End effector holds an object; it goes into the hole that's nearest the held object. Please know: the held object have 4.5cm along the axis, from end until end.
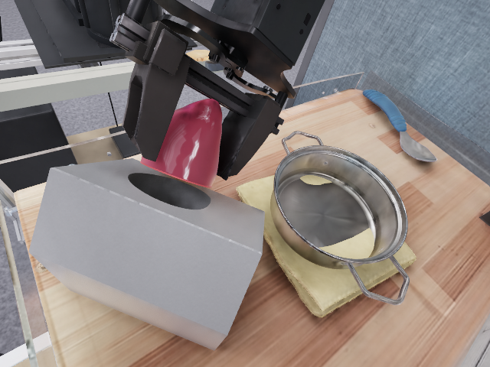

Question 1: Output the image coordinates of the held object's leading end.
(178, 175)
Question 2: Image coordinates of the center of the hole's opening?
(173, 190)
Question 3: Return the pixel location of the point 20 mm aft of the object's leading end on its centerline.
(191, 141)
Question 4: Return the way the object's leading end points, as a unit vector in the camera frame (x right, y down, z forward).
[-0.34, 0.94, 0.02]
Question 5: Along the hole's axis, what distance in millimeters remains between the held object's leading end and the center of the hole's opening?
6 mm
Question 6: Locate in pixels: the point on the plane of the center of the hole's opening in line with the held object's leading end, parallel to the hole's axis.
(175, 185)
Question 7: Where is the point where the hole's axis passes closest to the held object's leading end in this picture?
(176, 179)
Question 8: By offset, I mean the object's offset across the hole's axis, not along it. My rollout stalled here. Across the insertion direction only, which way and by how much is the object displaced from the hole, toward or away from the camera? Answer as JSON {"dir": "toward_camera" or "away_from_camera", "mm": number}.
{"dir": "away_from_camera", "mm": 10}
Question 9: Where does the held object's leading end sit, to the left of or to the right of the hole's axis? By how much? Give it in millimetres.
0 mm
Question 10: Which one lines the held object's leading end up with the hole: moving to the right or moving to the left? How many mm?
0 mm
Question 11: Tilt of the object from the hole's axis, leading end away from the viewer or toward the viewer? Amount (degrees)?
9 deg toward
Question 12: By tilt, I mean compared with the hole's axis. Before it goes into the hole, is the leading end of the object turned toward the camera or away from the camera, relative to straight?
toward
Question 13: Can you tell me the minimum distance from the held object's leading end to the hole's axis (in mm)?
10
